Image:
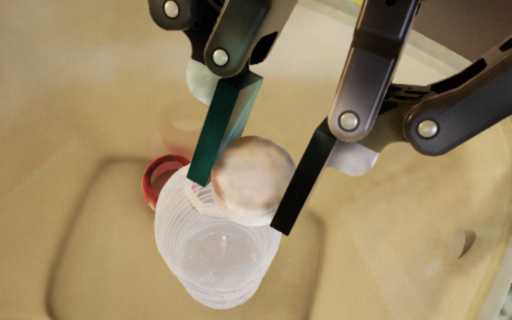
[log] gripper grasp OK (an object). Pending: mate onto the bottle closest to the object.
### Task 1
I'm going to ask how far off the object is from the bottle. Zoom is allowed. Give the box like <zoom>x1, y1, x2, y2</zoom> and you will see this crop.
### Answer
<zoom>160, 80, 360, 280</zoom>
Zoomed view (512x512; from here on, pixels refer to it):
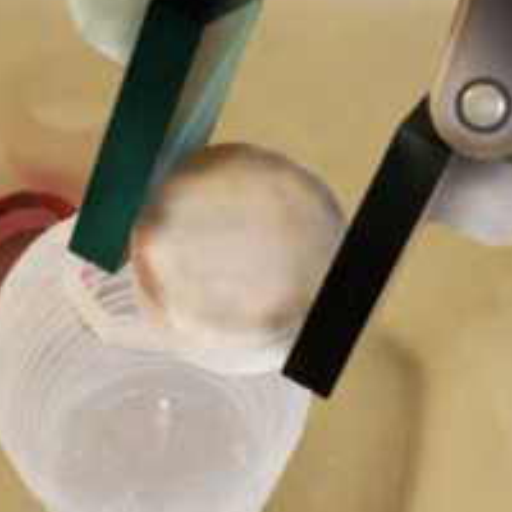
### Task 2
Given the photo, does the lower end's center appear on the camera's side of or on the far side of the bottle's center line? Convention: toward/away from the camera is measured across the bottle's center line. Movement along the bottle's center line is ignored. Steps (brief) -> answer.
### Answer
Lower end at [236, 278], bottle at [142, 253]
Gap along the axis ≈ 3.7 mm
Pushed straight on, it lands at [234, 287]
Its miss has a component of 29.5 px towards the camera
Scale that way ≈ 6.7 px/mm
Offset = 29.5 / 6.7 = 4.4 mm
Final answer: camera's side
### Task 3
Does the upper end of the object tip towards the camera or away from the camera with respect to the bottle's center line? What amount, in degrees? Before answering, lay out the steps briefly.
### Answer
If it were straight, the object would be seen about 20° from end-on
It's seen about 24° from end-on
Its upper end leans 24 - 20 = 4° away from the camera, so its lower end points towards the camera
Final answer: 4° away
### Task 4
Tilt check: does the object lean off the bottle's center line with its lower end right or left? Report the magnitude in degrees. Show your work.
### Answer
Lower end at [236, 278]
10 mm back along its center line: [240, 247]
If it were straight, that would be at [240, 252]
The difference has a component of 0.5 px left
At about 7.76 px/mm, that's 0.5 / 7.76 = 0.1 mm
Its upper end leans asin(0.1 / 10) = 1° that way, so its lower end points right
Final answer: 1° right
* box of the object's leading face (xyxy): [133, 187, 337, 377]
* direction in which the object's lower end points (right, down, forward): [-0.06, 0.46, 0.88]
